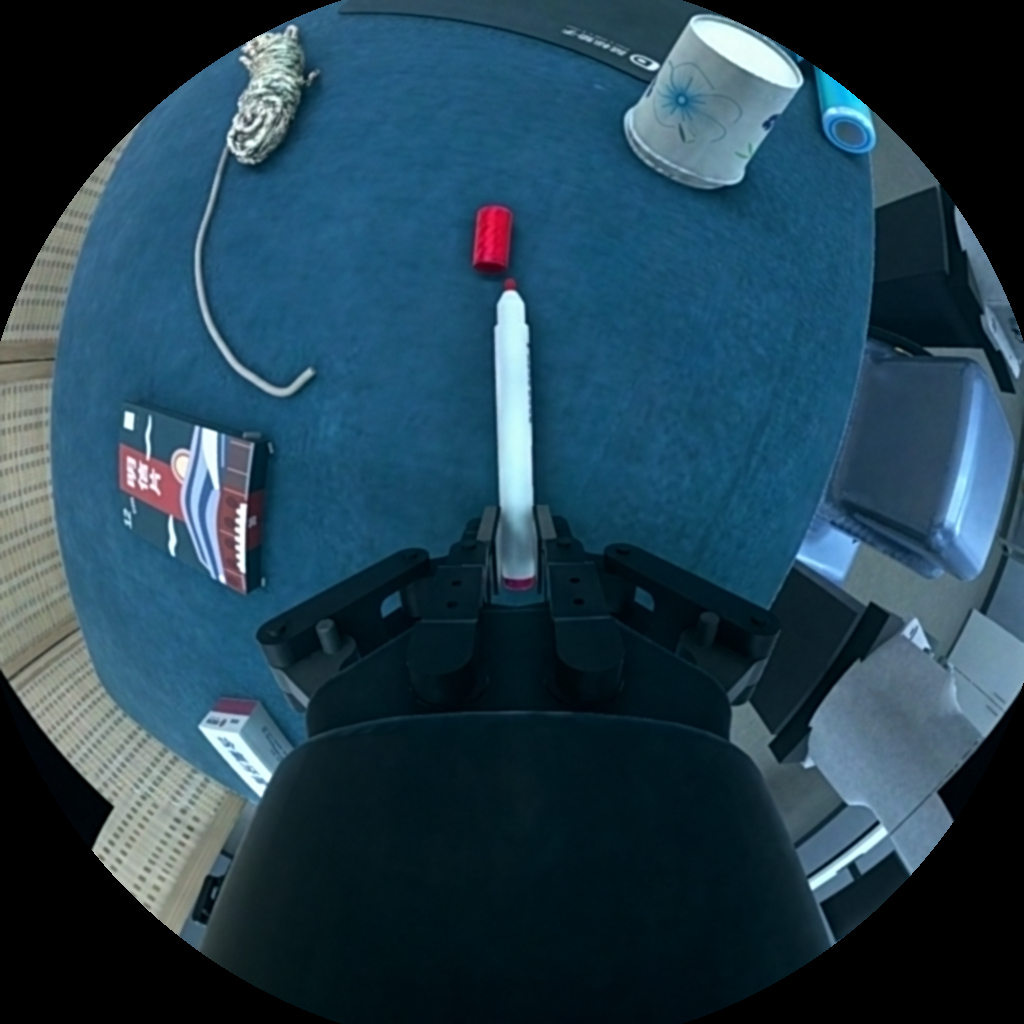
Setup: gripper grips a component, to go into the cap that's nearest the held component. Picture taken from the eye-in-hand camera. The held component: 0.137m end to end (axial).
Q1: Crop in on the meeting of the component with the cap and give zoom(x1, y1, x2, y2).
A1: zoom(450, 240, 580, 370)
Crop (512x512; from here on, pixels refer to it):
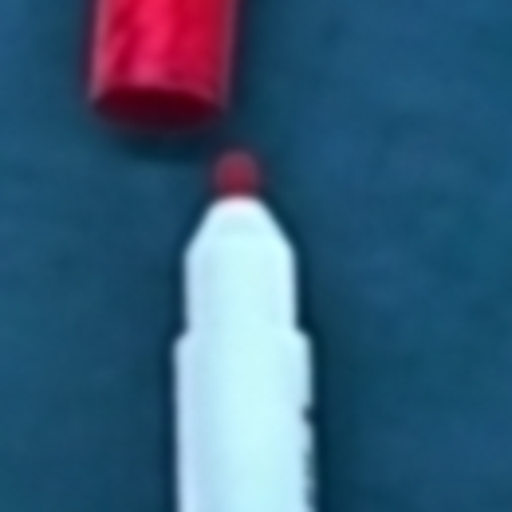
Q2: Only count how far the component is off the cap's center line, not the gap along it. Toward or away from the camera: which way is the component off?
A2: Toward the camera
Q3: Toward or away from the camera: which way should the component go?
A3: Away from the camera
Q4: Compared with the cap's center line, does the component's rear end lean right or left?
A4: right
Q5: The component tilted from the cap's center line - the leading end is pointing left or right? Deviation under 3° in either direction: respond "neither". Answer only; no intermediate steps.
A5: left
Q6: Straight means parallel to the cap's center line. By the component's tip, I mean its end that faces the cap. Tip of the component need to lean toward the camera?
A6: Yes
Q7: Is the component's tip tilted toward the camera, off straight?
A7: No.
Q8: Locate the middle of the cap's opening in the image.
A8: (158,111)
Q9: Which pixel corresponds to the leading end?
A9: (236,157)
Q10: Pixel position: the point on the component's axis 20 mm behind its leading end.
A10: (240,311)
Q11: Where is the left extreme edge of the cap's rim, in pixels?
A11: (99,109)
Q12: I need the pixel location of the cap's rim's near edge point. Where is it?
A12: (158,91)
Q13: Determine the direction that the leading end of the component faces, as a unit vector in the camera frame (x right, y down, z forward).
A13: [-0.03, -0.99, -0.13]
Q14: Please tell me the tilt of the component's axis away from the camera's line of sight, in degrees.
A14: 62
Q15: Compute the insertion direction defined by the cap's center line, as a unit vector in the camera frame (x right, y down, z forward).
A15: [0.06, -0.96, -0.28]
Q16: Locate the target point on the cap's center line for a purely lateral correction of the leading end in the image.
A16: (153,166)
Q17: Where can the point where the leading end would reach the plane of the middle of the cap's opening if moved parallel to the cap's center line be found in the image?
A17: (240,100)
